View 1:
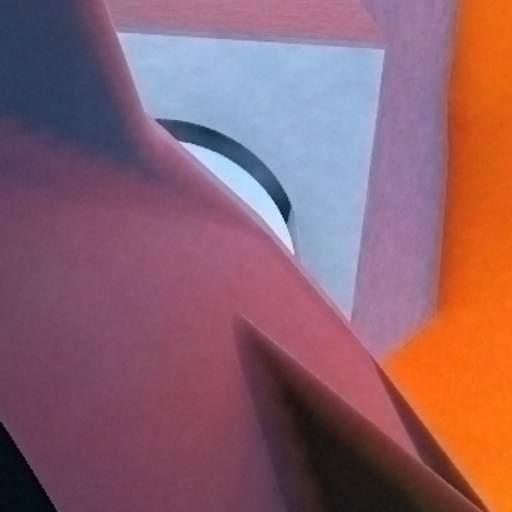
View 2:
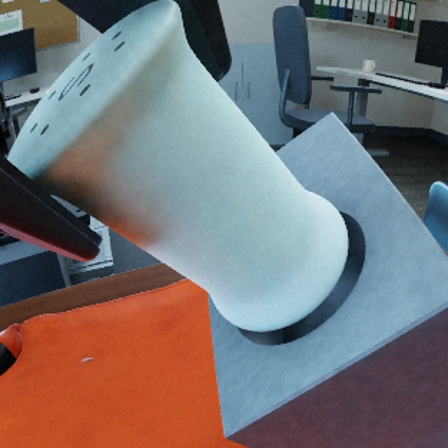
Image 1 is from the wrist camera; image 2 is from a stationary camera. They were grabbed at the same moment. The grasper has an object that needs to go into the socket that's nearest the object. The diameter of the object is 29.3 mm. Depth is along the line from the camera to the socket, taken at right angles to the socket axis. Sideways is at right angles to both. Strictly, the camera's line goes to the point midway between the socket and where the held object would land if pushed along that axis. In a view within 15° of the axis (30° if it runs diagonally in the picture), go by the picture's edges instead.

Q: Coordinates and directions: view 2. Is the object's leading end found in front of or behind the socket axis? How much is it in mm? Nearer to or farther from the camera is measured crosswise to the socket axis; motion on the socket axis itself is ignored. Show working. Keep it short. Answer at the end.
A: View 2: leading end at [277, 260], socket at [293, 272]
View 1: leading end at [161, 271], socket at [160, 251]
Let g be the gap along the axis, d the offset away from view 2's camera, and s the offset downward in view 2
s ≈ 0.4 mm
In view 2 it looks 3.8 mm out along the axis: 0.79 g + 0.61 d = 3.8
In view 1 it looks 2.1 mm out along the axis: 0.42 g + 0.82 d - 0.38 s = 2.1
Solving: g = 4.4 mm, d = 0.5 mm
Answer: 0.5 mm behind

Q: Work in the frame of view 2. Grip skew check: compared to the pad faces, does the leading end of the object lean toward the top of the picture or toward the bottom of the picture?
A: Up

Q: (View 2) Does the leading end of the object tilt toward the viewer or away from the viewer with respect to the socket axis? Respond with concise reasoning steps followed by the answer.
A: If it were straight, the object would be seen about 55° from end-on
It's seen about 43° from end-on
Its rear end leans 55 - 43 = 12° toward the viewer, so its leading end points away from the viewer
Answer: Away
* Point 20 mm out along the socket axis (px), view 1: [145, 340]
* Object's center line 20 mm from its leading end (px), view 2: [214, 202]
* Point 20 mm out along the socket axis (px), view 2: [225, 209]
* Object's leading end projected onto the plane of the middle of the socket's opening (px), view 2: [291, 273]
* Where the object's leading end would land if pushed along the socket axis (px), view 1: [164, 254]

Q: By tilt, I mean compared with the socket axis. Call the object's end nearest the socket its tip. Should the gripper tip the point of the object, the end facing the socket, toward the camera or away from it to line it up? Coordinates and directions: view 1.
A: Toward the camera

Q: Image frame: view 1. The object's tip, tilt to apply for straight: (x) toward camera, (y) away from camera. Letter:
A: x
